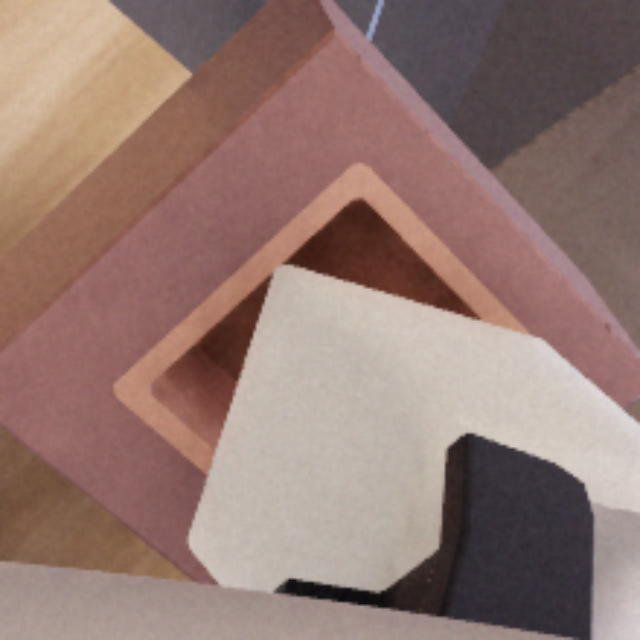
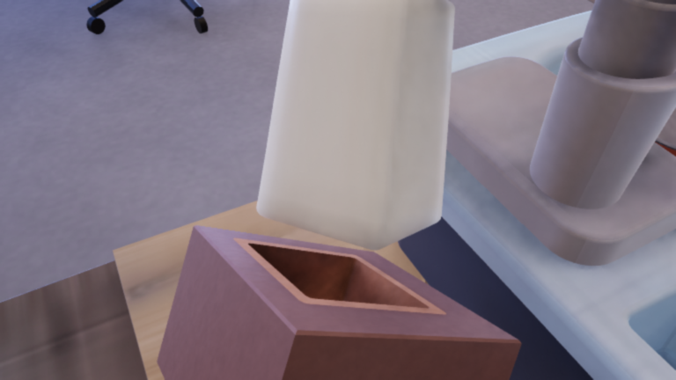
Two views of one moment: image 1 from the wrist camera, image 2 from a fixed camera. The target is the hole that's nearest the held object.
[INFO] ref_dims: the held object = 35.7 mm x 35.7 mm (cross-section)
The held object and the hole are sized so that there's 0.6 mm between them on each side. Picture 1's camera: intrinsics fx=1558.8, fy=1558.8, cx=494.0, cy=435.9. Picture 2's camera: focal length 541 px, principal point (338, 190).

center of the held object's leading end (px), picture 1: (366, 438)
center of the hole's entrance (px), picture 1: (350, 387)
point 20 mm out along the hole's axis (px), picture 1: (370, 456)
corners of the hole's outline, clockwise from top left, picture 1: (144, 390), (357, 192), (546, 384), (343, 562)
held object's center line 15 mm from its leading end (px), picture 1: (403, 476)
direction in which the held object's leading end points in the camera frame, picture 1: [-0.35, -0.28, 0.89]
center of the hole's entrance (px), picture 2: (335, 274)
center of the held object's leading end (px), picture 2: (351, 220)
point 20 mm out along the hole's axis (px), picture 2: (357, 201)
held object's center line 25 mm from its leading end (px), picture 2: (362, 124)
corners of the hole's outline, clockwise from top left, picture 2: (246, 242), (354, 257), (431, 308), (308, 298)
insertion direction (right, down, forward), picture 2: [-0.28, 0.95, 0.11]
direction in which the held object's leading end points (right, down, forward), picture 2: [-0.10, 0.97, 0.22]
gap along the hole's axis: 14.7 mm
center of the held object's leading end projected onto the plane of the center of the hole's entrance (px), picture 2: (335, 274)
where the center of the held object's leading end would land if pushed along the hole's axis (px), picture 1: (352, 388)
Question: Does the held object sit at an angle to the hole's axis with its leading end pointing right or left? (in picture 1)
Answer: left
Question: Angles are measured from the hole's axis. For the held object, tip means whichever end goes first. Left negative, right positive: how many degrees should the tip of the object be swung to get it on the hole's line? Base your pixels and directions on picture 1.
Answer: 11°
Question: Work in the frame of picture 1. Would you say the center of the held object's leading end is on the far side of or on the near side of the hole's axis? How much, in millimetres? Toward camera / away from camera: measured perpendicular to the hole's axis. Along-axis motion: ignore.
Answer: 0.2 mm to the far side
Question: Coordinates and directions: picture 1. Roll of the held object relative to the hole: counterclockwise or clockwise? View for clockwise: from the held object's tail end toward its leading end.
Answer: counterclockwise
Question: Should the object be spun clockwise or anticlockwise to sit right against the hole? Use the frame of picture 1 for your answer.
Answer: clockwise
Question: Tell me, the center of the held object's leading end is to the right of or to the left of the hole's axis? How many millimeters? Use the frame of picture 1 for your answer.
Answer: 0.1 mm right
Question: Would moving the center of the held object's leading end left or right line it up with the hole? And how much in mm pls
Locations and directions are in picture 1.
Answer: 0.1 mm left
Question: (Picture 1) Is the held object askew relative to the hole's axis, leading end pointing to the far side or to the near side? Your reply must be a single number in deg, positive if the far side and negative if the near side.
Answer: 6
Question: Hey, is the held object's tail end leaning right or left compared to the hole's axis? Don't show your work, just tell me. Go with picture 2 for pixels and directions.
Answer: left
